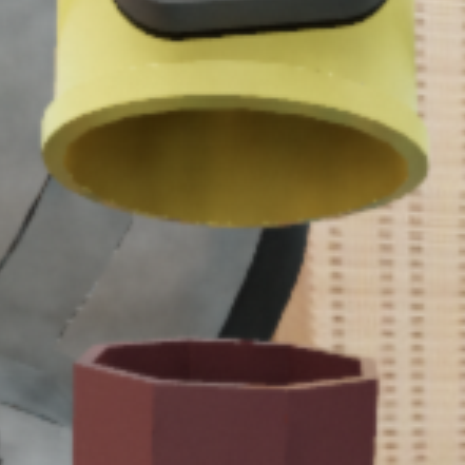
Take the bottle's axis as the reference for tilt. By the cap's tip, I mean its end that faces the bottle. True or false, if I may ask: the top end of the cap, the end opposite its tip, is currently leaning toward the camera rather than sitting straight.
False
